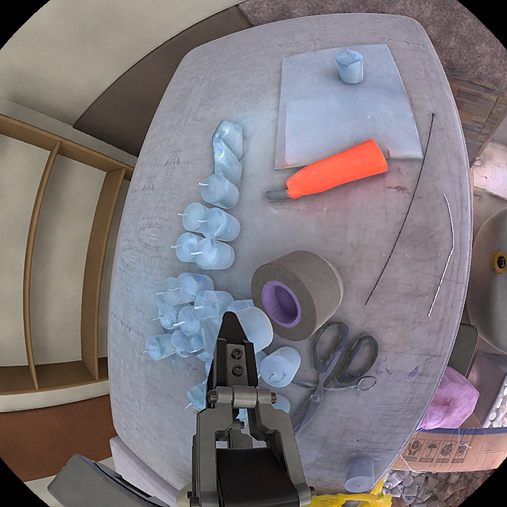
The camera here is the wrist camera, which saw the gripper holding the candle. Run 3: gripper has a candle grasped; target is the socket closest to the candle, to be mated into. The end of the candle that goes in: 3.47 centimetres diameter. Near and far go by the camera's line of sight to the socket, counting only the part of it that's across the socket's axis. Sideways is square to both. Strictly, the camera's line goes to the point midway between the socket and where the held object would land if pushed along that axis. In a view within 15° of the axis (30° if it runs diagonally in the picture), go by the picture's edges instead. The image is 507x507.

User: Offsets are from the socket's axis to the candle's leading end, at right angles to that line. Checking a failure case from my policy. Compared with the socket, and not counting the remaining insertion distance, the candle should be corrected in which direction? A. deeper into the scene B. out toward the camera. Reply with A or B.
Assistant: B
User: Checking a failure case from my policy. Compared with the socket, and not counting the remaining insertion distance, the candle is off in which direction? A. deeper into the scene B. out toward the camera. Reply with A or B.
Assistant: A
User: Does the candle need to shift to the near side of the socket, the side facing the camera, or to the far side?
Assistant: near
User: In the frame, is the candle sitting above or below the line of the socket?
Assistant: Below
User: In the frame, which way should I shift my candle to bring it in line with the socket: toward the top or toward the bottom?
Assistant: top
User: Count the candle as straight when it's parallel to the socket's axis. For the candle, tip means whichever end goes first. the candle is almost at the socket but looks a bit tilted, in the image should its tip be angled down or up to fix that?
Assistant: its tip should be angled up.
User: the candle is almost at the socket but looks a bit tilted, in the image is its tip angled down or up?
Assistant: its tip is angled down.
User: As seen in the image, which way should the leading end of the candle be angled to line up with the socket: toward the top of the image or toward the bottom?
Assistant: top
